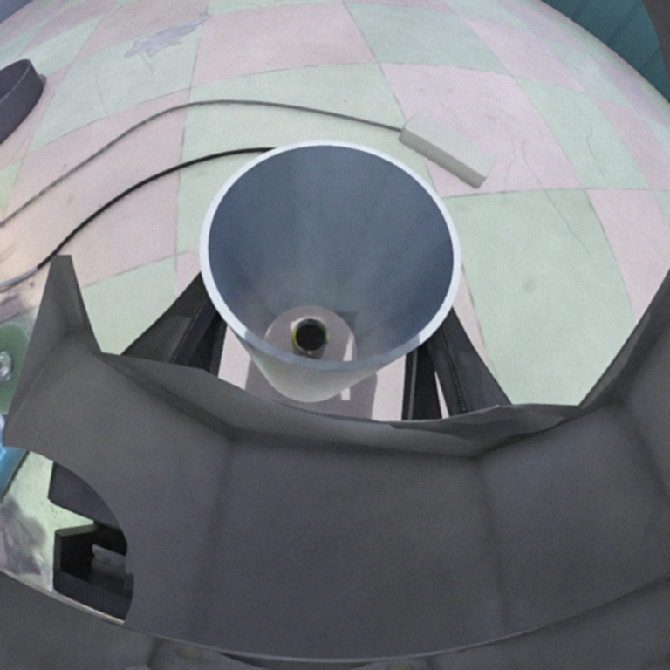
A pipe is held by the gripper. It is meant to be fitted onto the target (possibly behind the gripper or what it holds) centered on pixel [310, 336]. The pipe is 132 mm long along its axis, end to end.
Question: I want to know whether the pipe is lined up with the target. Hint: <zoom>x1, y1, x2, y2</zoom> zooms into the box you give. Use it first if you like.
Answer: <zoom>220, 270, 370, 420</zoom>
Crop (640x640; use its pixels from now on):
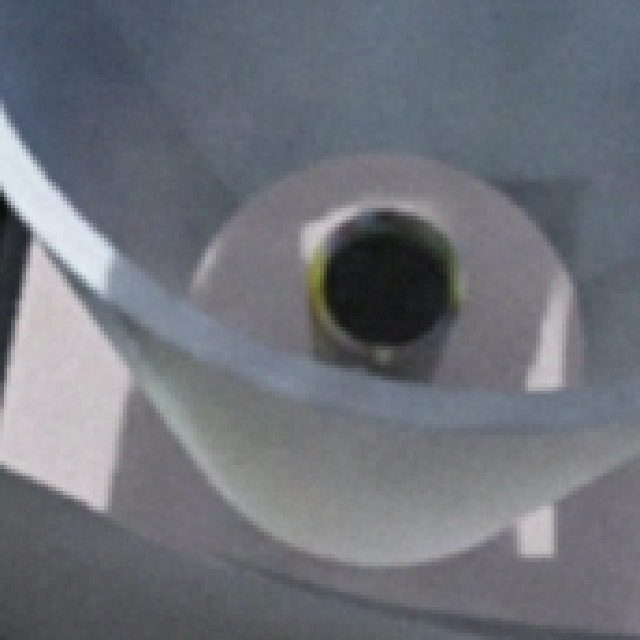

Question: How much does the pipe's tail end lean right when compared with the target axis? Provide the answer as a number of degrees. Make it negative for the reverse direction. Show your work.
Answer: Bottom at [383, 347]
50 mm back along its center line: [402, 254]
If it were straight, that would be at [398, 255]
The difference has a component of 4.2 px right
At about 9.58 px/mm, that's 4.2 / 9.58 = 0.4 mm
Its tail end leans asin(0.4 / 50) = 0° that way
=> 0

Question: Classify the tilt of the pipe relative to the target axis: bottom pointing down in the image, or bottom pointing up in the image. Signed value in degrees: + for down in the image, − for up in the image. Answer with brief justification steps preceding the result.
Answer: Bottom at [383, 347]
50 mm back along its center line: [402, 254]
If it were straight, that would be at [398, 255]
The difference has a component of 0.7 px up in the image
At about 9.28 px/mm, that's 0.7 / 9.28 = 0.1 mm
Its tail end leans asin(0.1 / 50) = 0° that way
=> 0

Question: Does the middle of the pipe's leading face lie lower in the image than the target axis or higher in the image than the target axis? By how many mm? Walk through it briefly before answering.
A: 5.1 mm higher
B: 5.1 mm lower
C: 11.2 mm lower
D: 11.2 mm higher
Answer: Bottom at [383, 347], target at [385, 283]
Gap along the axis ≈ 9.0 mm
Pushed straight on, it lands at [381, 359]
Its miss has a component of 75.5 px down in the image
Scale that way ≈ 6.76 px/mm
Offset = 75.5 / 6.76 = 11.2 mm
=> C
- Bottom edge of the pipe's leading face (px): [380, 565]
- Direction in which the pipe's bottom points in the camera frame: [-0.11, 0.24, 0.96]
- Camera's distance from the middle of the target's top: 21.2 cm
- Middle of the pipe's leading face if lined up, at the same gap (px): [388, 268]
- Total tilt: 1 degree
